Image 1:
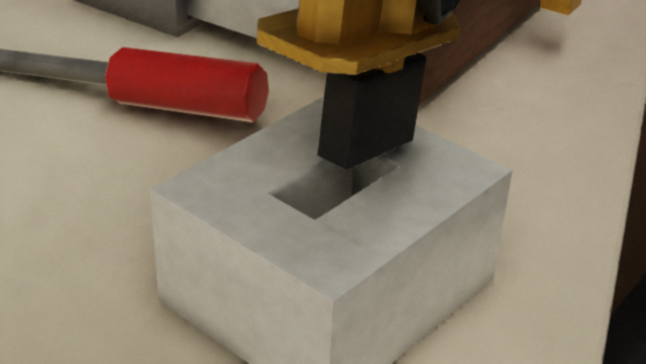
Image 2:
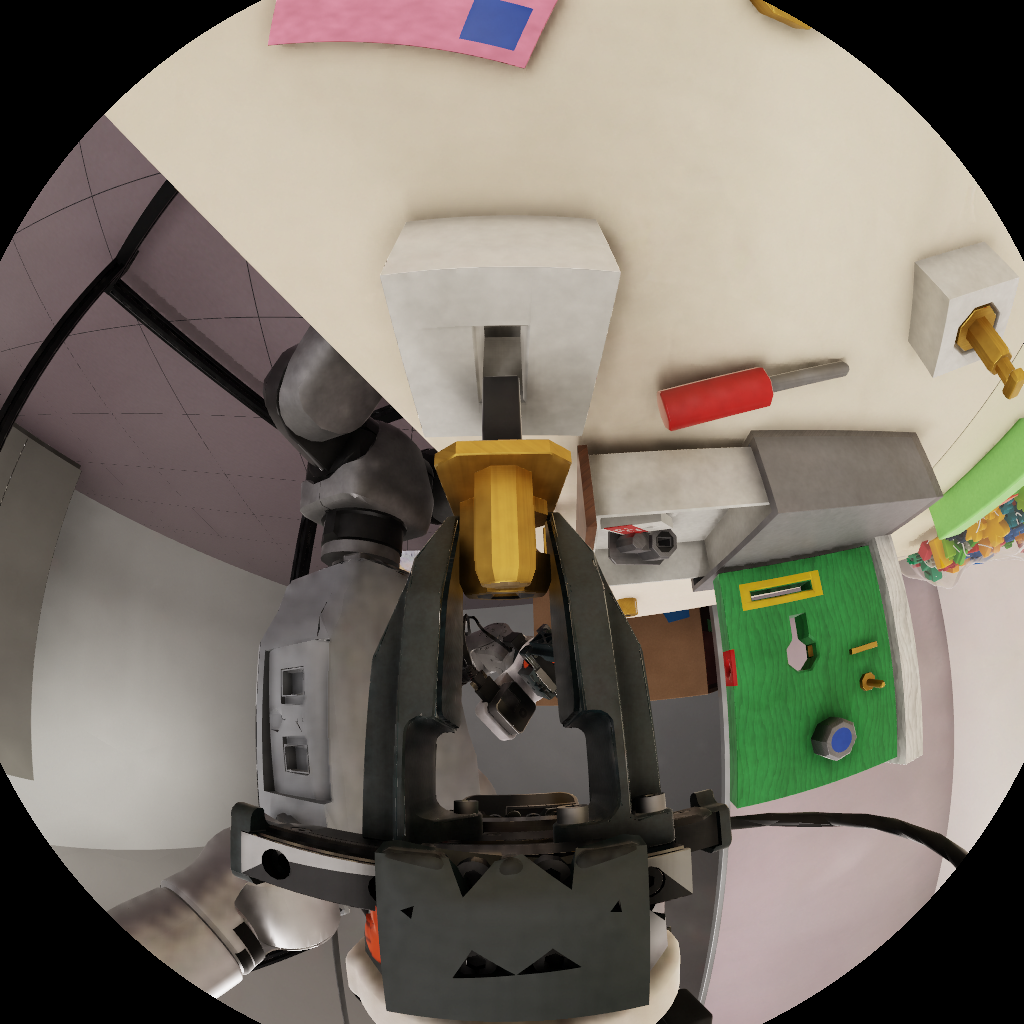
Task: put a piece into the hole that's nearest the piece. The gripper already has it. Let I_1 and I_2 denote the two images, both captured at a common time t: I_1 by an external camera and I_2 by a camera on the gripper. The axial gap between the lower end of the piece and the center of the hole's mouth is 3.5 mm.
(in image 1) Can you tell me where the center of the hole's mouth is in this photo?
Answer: [335, 178]
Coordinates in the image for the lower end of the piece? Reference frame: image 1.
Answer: [365, 149]
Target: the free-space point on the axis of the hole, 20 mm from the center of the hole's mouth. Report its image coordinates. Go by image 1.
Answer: [339, 104]
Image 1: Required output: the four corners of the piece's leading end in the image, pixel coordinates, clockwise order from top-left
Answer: [313, 157], [383, 128], [414, 142], [346, 173]
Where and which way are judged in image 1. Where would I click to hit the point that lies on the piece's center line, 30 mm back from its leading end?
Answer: [382, 31]
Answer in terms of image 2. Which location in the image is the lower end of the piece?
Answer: [501, 400]
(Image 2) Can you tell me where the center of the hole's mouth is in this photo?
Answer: [501, 367]
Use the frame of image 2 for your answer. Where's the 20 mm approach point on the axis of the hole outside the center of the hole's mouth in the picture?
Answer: [501, 422]
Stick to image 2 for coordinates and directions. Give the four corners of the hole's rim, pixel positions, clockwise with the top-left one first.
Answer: [473, 327], [528, 326], [525, 402], [480, 402]
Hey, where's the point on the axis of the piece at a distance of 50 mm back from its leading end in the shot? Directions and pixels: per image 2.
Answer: [505, 568]
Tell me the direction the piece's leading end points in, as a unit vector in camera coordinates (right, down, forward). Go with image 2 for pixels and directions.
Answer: [-0.03, -0.95, 0.32]
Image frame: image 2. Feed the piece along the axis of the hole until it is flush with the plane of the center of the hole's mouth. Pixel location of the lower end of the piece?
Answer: [501, 392]
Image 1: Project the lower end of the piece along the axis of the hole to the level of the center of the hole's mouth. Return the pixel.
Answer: [364, 161]
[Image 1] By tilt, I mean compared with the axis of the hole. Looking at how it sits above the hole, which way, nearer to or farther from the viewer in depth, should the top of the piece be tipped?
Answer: Toward the viewer
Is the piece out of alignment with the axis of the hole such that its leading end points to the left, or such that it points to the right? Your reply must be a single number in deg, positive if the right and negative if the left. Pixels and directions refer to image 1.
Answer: -4
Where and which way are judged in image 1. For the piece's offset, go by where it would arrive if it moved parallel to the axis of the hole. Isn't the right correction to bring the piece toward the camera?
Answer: Yes
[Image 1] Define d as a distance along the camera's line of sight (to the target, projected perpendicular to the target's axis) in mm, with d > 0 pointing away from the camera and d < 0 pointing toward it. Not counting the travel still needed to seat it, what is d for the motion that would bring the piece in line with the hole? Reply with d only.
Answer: -7.8
